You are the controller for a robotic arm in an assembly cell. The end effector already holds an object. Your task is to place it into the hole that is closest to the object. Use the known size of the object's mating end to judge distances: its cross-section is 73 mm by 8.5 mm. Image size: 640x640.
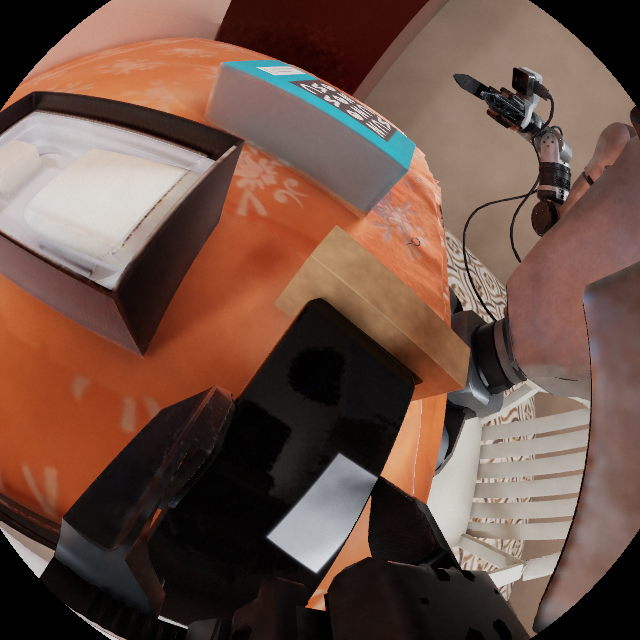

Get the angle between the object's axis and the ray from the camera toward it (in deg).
56°

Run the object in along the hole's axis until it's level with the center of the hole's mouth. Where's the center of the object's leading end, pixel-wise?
(369, 339)

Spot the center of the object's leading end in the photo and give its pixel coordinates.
(368, 341)

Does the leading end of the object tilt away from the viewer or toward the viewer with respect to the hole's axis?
toward

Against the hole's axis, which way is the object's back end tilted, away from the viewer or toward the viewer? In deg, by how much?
away, 2°

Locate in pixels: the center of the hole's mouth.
(371, 346)

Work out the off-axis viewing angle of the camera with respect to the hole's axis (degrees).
55°

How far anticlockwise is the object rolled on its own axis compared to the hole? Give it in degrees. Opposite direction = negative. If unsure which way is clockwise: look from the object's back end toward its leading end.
-1

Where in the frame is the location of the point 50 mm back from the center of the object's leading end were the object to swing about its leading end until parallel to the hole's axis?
(326, 430)

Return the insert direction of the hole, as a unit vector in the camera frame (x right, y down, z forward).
[0.43, -0.70, 0.58]

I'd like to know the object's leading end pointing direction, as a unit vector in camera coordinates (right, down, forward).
[0.47, -0.70, 0.54]

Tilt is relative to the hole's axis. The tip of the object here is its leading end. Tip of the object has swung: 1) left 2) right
2

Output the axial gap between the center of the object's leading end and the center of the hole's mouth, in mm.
1 mm

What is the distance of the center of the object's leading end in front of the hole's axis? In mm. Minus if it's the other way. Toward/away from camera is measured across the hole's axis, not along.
5

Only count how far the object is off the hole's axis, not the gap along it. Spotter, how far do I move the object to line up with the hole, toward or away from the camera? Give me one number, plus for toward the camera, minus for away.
-5 mm
